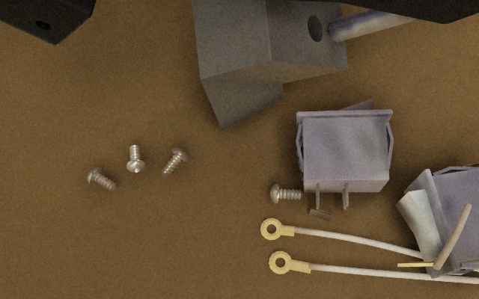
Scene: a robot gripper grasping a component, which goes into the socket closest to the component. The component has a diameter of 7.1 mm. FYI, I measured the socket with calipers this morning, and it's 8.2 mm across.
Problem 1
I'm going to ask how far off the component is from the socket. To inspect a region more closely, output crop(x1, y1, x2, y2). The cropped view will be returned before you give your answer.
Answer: crop(290, 0, 410, 120)
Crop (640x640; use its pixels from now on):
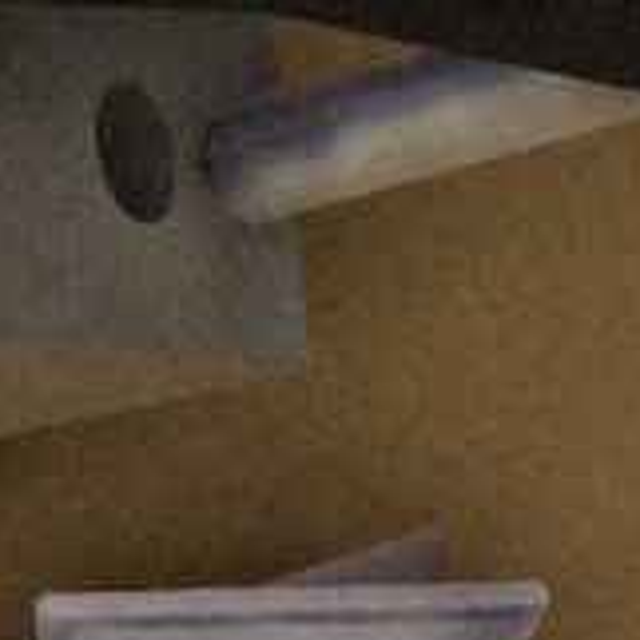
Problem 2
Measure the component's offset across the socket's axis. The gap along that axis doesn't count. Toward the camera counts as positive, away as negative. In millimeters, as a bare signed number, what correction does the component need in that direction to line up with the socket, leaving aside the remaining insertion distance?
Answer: 9.1
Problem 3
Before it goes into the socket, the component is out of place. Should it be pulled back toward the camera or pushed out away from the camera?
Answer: Pulled back
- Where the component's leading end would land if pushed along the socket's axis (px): (222, 169)
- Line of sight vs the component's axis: 62 degrees
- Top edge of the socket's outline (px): (118, 79)
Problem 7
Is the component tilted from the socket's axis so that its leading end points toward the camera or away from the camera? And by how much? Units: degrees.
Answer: 1 degree toward
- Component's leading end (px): (228, 167)
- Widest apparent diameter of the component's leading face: 123 px
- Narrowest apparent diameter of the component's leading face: 58 px
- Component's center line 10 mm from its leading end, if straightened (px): (381, 124)
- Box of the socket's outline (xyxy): [94, 80, 176, 224]
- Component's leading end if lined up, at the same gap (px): (142, 150)
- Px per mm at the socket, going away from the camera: 9.1
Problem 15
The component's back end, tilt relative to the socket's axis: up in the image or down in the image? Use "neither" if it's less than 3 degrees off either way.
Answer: neither
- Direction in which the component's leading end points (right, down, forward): [-0.75, 0.10, 0.65]
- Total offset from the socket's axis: 9.4 mm
